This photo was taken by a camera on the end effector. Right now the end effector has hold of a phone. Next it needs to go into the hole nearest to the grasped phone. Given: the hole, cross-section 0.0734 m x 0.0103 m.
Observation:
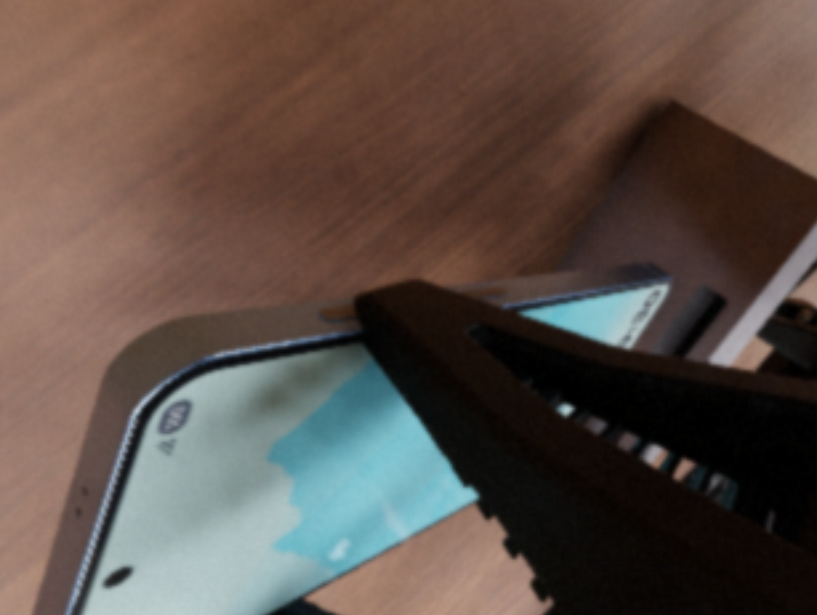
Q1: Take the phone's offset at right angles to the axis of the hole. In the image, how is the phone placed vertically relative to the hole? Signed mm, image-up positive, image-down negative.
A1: +4.7 mm
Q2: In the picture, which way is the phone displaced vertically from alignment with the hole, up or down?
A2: Up
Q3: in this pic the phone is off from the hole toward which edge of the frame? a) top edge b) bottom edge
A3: a
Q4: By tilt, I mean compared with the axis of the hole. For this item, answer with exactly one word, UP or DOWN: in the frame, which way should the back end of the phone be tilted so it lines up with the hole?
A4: UP
